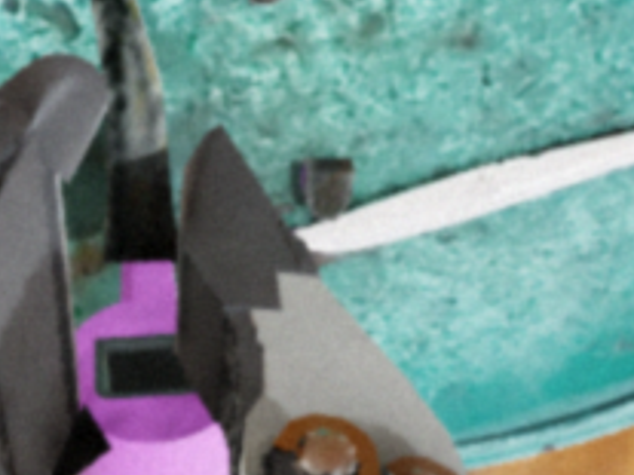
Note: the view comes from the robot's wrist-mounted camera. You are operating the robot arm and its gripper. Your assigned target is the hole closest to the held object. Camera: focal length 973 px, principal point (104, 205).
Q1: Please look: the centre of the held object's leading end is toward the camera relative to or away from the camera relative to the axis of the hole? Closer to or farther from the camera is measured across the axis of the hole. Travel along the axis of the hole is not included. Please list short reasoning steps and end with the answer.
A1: Leading end at (141, 257), hole at (152, 364)
Gap along the axis ≈ 27.4 mm
Pushed straight in, it lands at (151, 382)
Its miss has a component of 17.8 px toward the camera
Scale that way ≈ 5.02 px/mm
Offset = 17.8 / 5.02 = 3.5 mm
=> toward

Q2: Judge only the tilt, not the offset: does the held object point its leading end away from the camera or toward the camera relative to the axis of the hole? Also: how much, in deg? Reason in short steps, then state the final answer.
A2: If it were straight, the held object would be seen about 46° from end-on
It's seen about 57° from end-on
Its tail end leans 57 - 46 = 11° away from the camera, so its leading end points toward the camera
=> 11° toward

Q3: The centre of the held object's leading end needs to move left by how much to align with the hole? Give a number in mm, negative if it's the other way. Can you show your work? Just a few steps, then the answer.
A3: Leading end at (141, 257), hole at (152, 364)
Gap along the axis ≈ 27.4 mm
Pushed straight in, it lands at (151, 382)
Its miss has a component of 2.4 px left
Scale that way ≈ 6.34 px/mm
Offset = 2.4 / 6.34 = 0.4 mm
=> -0.4
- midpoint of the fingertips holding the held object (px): (137, 179)
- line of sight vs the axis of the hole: 39°
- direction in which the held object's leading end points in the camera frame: [0.09, 0.86, 0.50]
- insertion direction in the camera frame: [0.09, 0.75, 0.66]
